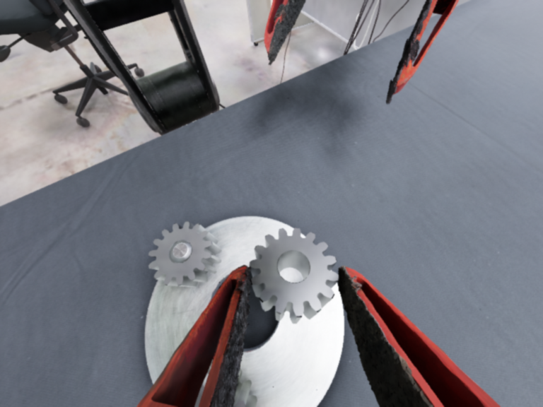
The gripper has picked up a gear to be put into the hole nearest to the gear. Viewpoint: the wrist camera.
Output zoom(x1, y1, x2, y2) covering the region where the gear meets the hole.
zoom(170, 187, 390, 407)
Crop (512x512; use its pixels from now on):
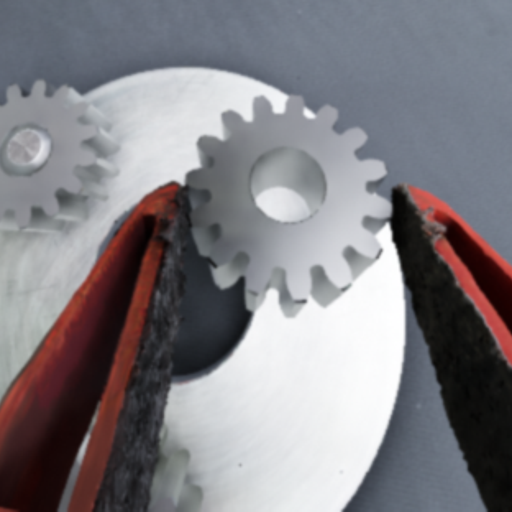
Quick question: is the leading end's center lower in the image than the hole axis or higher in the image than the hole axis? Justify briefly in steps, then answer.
Leading end at [280, 218], hole at [173, 280]
Gap along the axis ≈ 32.1 mm
Pushed straight in, it lands at [273, 223]
Its miss has a component of 56.8 px up in the image
Scale that way ≈ 3.6 px/mm
Offset = 56.8 / 3.6 = 15.8 mm
Answer: Higher
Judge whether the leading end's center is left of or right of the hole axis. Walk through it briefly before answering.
Leading end at [280, 218], hole at [173, 280]
Gap along the axis ≈ 32.1 mm
Pushed straight in, it lands at [273, 223]
Its miss has a component of 99.4 px right
Scale that way ≈ 3.24 px/mm
Offset = 99.4 / 3.24 = 30.7 mm
Answer: Right
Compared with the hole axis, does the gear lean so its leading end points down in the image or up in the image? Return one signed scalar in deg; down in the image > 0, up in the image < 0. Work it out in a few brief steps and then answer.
Leading end at [280, 218]
20 mm back along its center line: [285, 191]
If it were straight, that would be at [286, 213]
The difference has a component of 21.8 px up in the image
At about 5.03 px/mm, that's 21.8 / 5.03 = 4.3 mm
Its back end leans asin(4.3 / 20) = 12° that way, so its leading end points down in the image
Answer: +12
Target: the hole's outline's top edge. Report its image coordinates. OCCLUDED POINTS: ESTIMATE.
[178, 191]
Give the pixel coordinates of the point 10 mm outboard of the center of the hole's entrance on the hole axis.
[168, 282]
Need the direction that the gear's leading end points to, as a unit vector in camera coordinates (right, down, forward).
[0.02, 0.60, 0.80]
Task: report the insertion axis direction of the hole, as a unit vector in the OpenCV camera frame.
[0.03, 0.42, 0.91]
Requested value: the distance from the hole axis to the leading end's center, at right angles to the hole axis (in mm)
34.5 mm
